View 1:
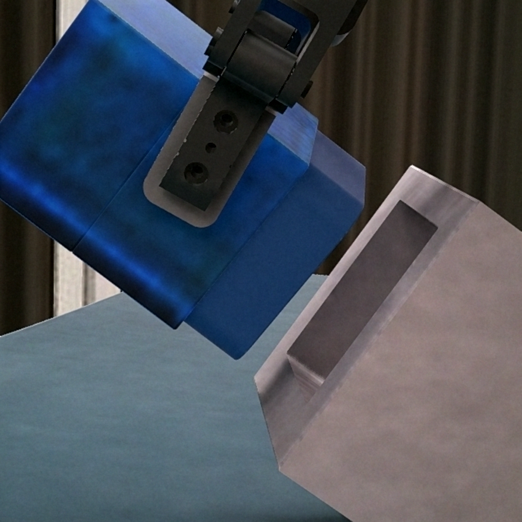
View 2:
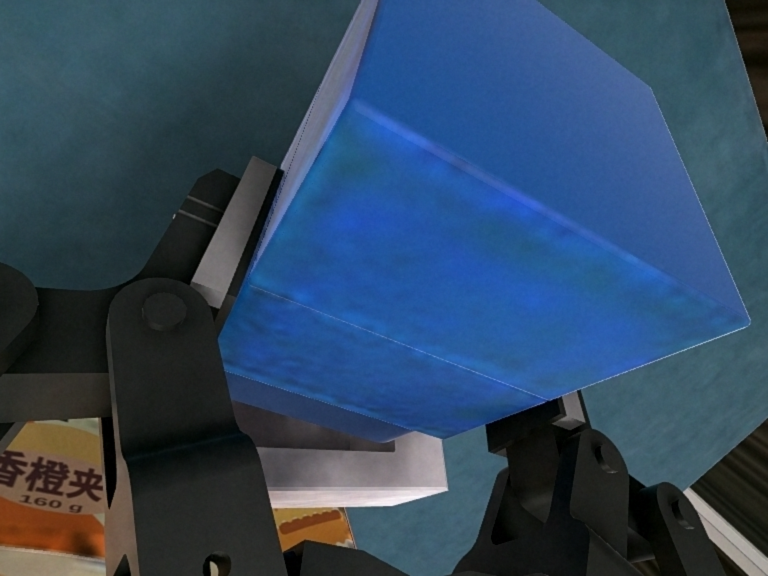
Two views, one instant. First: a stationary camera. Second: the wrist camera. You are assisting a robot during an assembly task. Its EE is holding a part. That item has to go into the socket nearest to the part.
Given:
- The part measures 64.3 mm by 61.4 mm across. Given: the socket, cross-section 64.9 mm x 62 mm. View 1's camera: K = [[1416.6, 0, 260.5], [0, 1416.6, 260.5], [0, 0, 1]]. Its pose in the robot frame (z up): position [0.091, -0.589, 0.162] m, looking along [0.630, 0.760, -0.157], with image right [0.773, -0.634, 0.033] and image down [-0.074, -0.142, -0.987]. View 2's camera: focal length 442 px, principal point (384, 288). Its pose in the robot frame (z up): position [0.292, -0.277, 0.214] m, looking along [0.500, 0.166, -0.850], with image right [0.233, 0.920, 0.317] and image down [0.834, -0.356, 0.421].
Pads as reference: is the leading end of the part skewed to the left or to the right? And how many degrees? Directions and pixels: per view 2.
1° left

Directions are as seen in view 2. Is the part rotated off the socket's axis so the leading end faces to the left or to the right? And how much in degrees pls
2° left

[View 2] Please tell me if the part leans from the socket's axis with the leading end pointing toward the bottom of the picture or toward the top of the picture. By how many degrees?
1° up

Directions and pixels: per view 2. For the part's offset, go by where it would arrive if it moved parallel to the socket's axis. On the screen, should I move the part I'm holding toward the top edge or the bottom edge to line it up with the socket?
bottom

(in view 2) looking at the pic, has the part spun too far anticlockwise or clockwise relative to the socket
clockwise
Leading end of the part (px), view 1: (303, 261)
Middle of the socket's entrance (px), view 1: (356, 295)
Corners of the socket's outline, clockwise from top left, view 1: (399, 199), (439, 226), (306, 404), (285, 352)
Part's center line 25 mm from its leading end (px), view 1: (237, 210)
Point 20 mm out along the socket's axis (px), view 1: (303, 256)
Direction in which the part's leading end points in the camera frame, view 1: [0.79, 0.60, 0.13]
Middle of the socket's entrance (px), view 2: (305, 355)
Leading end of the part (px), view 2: (326, 329)
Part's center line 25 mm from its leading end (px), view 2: (362, 292)
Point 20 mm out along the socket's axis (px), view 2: (326, 330)
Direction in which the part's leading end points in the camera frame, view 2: [-0.48, 0.46, 0.74]
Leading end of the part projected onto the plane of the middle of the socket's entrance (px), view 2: (306, 352)
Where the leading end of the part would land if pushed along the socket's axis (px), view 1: (354, 297)

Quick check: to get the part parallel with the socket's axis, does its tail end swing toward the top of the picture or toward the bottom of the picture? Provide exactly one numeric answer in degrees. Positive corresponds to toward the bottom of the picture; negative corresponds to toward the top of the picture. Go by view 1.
2

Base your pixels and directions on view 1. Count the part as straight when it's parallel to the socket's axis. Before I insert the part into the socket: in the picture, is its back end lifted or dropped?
Lifted
